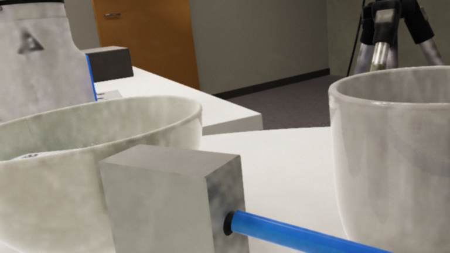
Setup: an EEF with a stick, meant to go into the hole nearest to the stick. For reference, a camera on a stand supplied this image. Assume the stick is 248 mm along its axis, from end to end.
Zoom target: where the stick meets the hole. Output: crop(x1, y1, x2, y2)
crop(200, 143, 310, 253)
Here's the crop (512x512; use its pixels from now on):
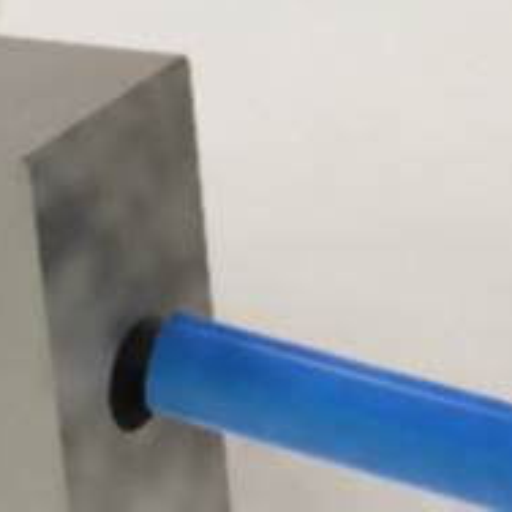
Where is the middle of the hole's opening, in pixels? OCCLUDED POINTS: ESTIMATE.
[141, 373]
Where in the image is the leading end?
[163, 360]
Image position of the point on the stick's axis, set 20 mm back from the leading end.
[412, 433]
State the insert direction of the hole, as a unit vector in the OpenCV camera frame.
[-0.84, -0.05, 0.54]
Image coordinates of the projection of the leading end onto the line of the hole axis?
[168, 378]
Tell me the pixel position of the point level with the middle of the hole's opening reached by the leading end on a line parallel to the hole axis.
[137, 354]
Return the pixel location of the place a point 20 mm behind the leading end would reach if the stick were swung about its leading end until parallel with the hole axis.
[403, 411]
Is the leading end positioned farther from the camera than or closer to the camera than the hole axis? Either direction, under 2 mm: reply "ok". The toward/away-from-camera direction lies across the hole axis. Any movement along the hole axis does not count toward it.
ok
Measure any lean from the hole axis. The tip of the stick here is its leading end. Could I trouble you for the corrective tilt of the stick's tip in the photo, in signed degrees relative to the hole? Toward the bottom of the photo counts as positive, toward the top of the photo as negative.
+4°
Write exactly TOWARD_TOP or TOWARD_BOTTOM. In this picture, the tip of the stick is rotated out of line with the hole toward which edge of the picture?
TOWARD_TOP
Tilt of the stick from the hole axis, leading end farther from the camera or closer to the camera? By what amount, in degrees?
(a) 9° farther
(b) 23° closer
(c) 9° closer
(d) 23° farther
c
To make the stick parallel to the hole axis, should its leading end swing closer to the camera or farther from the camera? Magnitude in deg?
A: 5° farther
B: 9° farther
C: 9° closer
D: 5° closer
B
